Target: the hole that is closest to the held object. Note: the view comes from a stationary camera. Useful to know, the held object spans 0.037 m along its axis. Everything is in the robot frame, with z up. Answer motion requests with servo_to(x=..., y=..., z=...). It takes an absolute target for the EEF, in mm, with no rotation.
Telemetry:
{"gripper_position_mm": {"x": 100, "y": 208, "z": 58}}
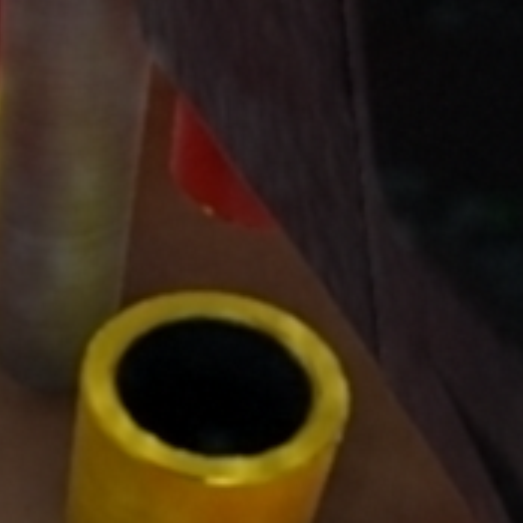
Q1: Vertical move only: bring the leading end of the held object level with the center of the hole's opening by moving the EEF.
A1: servo_to(x=100, y=208, z=41)
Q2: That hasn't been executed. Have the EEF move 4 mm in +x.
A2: servo_to(x=104, y=208, z=58)
